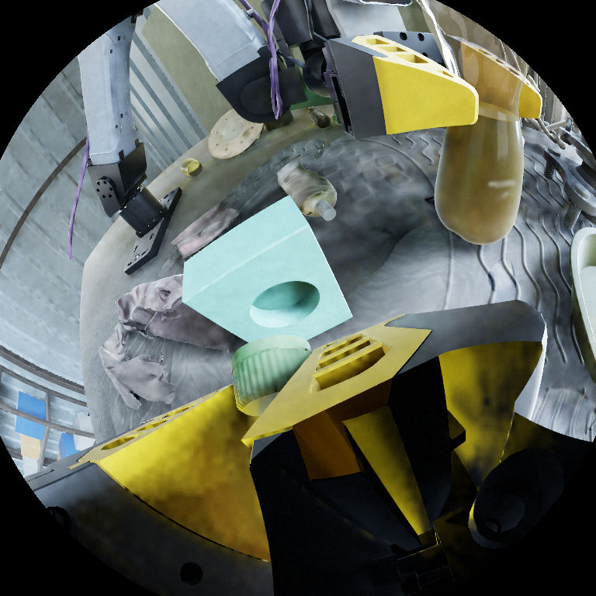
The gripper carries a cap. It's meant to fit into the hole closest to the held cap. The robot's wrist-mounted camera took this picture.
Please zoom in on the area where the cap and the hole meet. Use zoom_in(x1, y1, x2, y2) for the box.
zoom_in(130, 230, 360, 460)
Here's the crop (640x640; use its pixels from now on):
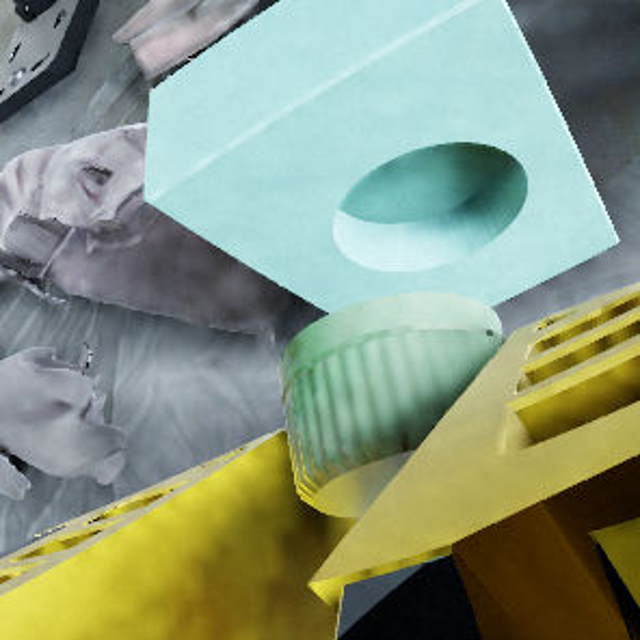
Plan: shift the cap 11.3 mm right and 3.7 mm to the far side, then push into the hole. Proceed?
Not yet. Tilt the cap's tail end 4 degrees to the far side, pivoting on its leading end. Then make that move, and slide it straight in.
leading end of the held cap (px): [391, 357]
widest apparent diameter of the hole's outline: 202 px
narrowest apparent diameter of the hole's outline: 118 px
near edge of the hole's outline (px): [419, 148]
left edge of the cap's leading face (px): [284, 386]
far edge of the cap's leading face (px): [411, 399]
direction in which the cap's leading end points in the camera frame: [-0.28, -0.71, 0.64]
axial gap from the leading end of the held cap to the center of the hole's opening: 22.0 mm
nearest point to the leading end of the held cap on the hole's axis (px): [478, 342]
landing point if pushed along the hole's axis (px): [355, 221]
